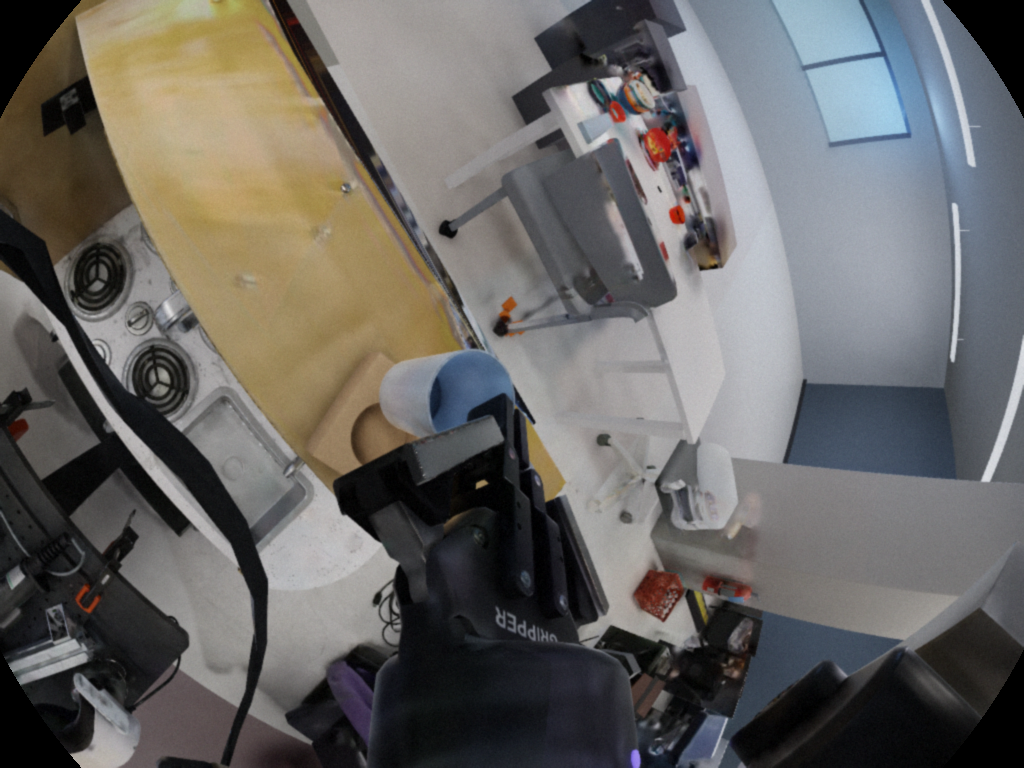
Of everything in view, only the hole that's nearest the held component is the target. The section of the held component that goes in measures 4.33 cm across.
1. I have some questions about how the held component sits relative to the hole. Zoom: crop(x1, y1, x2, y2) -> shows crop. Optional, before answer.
crop(300, 290, 540, 530)
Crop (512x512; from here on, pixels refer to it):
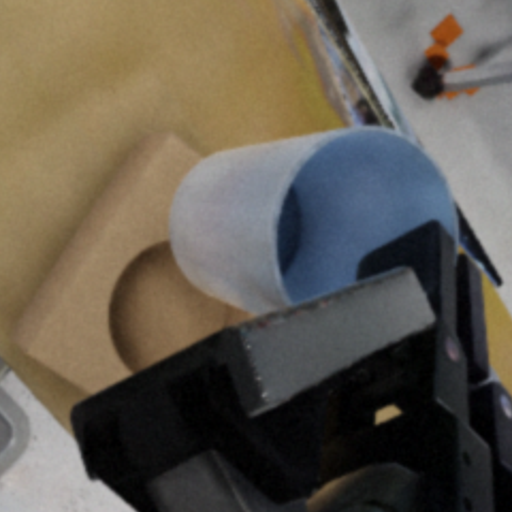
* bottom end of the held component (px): (236,225)
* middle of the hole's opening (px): (180,315)
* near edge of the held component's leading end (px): (169,205)
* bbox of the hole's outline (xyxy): [108, 239, 247, 389]
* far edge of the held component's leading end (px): (299,243)
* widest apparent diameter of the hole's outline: 151 px
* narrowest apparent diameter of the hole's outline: 138 px
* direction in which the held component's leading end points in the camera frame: [-0.65, -0.02, 0.76]
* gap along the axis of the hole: 29 mm
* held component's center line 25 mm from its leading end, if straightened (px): (279,230)
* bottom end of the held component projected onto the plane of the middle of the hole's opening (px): (197,220)
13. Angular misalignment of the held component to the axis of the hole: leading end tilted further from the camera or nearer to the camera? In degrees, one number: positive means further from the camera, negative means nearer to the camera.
-1
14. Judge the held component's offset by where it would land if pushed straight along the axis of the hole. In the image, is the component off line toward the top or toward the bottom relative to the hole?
Toward the top
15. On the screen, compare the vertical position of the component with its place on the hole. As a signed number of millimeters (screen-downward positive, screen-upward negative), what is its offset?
-29 mm
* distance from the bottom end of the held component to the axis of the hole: 29 mm
